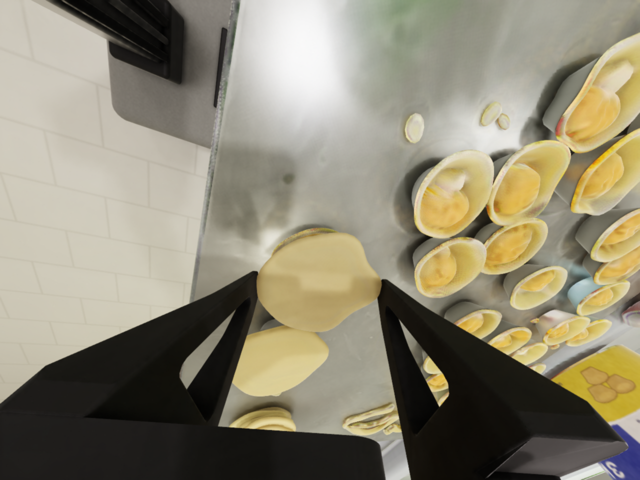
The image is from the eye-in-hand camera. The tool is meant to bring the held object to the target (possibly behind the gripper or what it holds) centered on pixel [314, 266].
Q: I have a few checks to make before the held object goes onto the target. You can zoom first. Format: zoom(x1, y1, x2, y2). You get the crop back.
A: zoom(220, 180, 390, 350)
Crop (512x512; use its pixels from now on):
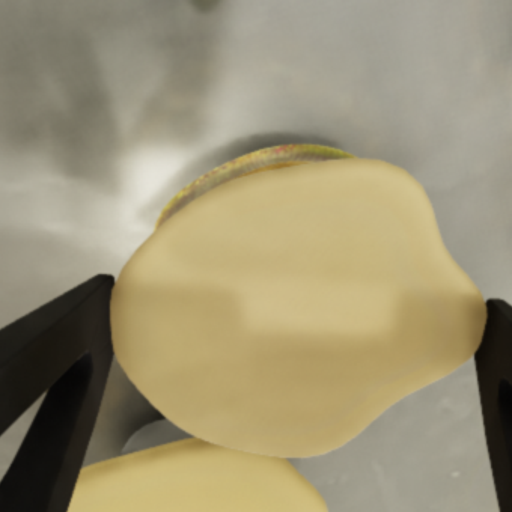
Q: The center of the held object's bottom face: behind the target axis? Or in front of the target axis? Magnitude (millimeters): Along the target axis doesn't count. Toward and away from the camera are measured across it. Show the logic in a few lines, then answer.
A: Leading end at (307, 298), target at (285, 262)
Gap along the axis ≈ 9.4 mm
Pushed straight on, it lands at (299, 268)
Its miss has a component of 10.2 px away from the viewer
Scale that way ≈ 3.8 px/mm
Offset = 10.2 / 3.8 = 2.7 mm
Final answer: 2.7 mm behind
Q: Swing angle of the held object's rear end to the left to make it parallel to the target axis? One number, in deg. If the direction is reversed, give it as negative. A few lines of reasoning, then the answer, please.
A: Leading end at (307, 298)
10 mm back along its center line: (306, 335)
If it were straight, that would be at (317, 334)
The difference has a component of 10.8 px to the left
At about 5.54 px/mm, that's 10.8 / 5.54 = 1.9 mm
Its rear end leans asin(1.9 / 10) = 11° that way, so its leading end points to the right
Final answer: -11
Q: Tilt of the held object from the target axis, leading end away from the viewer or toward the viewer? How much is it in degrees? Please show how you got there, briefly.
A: Leading end at (307, 298)
10 mm back along its center line: (306, 335)
If it were straight, that would be at (317, 334)
The difference has a component of 1.8 px toward the viewer
At about 4.03 px/mm, that's 1.8 / 4.03 = 0.4 mm
Its rear end leans asin(0.4 / 10) = 2° that way, so its leading end points away from the viewer
Final answer: 2 degrees away
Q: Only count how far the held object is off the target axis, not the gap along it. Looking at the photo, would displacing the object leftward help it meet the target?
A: Yes
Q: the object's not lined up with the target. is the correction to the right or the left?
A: to the left
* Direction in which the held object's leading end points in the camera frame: [0.03, -0.48, 0.87]
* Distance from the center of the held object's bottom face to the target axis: 3.6 mm
